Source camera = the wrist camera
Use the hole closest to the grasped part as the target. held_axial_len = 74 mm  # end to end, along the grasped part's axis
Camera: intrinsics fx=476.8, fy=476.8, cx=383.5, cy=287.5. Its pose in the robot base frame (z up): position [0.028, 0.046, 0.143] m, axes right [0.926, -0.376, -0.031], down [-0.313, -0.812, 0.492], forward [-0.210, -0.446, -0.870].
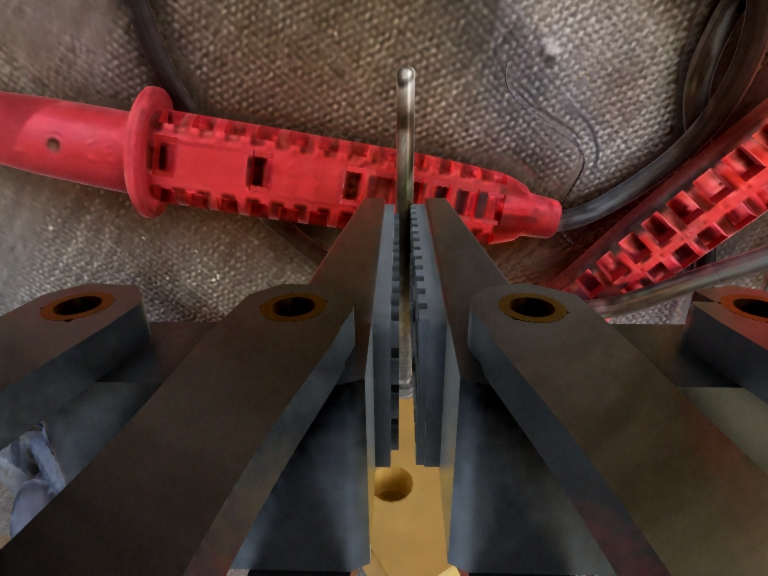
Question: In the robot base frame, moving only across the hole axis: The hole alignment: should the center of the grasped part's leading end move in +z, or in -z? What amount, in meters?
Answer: -z, 0.004 m
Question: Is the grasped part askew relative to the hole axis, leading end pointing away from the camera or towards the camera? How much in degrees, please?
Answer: Towards, 7°
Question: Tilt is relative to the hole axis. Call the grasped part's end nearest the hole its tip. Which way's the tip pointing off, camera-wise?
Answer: Toward the camera.
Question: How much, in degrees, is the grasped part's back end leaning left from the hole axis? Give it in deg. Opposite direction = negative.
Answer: +1
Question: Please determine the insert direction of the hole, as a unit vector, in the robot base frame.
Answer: [-0.38, -0.92, 0.00]
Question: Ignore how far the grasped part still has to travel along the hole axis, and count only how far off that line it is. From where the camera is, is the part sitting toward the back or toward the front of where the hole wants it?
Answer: front
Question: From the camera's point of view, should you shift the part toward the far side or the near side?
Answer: The far side
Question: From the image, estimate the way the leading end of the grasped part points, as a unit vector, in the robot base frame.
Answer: [-0.36, -0.92, 0.13]
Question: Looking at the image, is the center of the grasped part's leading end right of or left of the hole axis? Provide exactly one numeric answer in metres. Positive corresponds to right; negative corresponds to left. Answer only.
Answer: +0.002
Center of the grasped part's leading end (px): (403, 393)
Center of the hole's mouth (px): (391, 483)
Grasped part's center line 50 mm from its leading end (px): (405, 192)
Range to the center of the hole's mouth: 15.2 cm
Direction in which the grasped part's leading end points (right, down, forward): [0.01, 0.93, 0.38]
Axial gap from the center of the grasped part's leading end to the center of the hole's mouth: 0.038 m
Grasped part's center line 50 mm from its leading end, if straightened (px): (410, 200)
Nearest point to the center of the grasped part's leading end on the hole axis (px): (394, 383)
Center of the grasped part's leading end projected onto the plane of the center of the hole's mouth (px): (399, 494)
